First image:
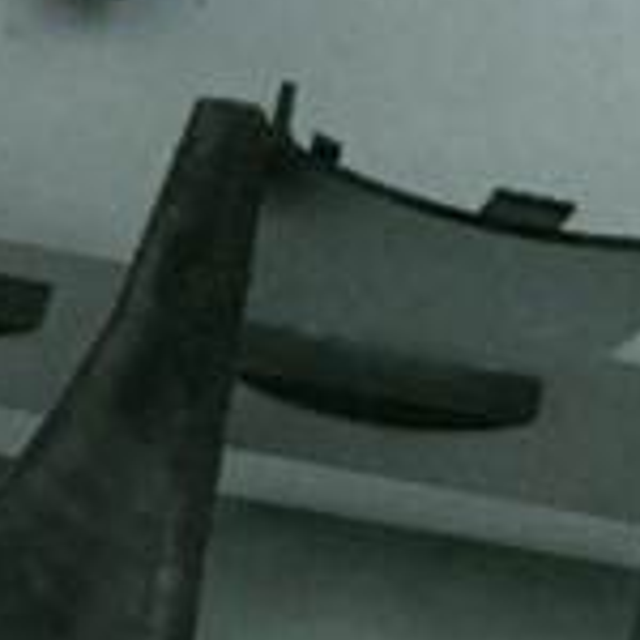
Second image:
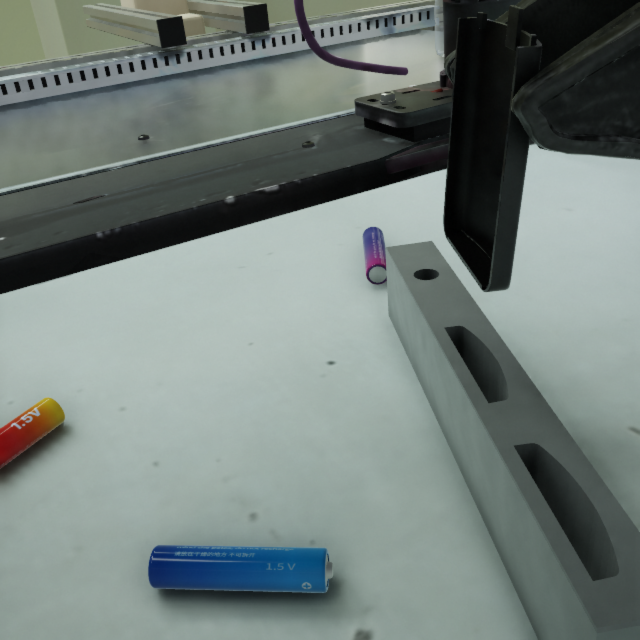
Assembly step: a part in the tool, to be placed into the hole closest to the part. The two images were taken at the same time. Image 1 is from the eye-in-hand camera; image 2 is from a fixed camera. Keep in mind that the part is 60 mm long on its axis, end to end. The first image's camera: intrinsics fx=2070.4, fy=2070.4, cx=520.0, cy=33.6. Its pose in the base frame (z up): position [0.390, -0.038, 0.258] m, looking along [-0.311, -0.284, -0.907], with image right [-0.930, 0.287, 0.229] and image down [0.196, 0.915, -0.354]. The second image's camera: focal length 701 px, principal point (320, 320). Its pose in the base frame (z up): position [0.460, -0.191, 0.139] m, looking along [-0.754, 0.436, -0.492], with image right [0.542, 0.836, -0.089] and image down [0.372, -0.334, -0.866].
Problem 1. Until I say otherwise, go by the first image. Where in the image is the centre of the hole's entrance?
(370, 384)
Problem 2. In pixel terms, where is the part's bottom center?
(425, 317)
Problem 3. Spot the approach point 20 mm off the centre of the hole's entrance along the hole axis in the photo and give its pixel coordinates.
(402, 345)
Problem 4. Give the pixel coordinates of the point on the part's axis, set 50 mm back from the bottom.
(514, 201)
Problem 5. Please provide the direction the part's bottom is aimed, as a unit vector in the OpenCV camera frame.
[-0.18, 0.30, 0.94]
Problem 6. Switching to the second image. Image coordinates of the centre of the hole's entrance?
(479, 359)
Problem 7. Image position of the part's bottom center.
(478, 262)
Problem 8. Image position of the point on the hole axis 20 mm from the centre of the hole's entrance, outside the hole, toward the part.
(481, 296)
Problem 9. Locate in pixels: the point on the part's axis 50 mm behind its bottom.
(500, 58)
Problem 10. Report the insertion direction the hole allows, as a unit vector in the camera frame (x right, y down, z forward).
[0.09, 0.87, 0.49]
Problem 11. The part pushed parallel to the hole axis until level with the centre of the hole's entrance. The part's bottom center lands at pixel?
(476, 359)
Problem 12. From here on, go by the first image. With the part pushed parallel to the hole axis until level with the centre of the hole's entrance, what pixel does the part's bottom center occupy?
(375, 378)
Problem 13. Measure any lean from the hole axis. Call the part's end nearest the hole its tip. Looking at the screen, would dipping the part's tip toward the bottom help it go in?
Yes
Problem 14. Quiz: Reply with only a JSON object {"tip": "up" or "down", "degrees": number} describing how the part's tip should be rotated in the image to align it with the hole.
{"tip": "down", "degrees": 3}
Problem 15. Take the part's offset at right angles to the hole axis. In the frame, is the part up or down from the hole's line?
It's up from the line in the frame.
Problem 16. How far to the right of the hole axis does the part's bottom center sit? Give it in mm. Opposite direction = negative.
0.6
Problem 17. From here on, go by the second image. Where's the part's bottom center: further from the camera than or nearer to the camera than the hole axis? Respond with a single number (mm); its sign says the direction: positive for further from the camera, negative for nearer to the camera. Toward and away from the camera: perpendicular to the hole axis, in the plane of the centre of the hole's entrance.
0.2
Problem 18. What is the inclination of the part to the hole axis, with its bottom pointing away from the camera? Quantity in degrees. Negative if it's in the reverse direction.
1
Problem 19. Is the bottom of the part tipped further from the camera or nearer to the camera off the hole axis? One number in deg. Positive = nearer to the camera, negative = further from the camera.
-1
